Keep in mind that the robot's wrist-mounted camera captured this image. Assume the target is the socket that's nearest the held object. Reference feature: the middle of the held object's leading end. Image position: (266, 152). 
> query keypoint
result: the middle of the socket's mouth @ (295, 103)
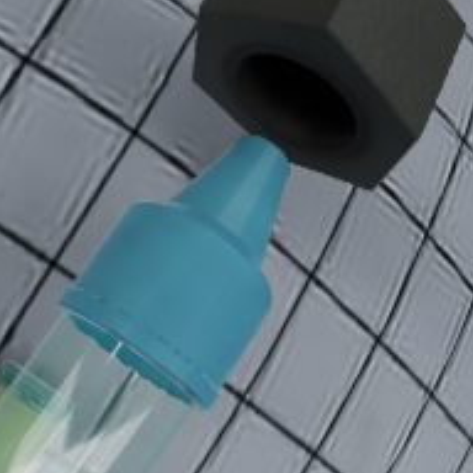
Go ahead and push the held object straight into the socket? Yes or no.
No. Shift the held object 0.002 m to the far side. Then push it straight in.
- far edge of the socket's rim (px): (278, 131)
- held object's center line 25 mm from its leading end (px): (200, 255)
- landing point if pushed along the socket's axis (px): (297, 99)
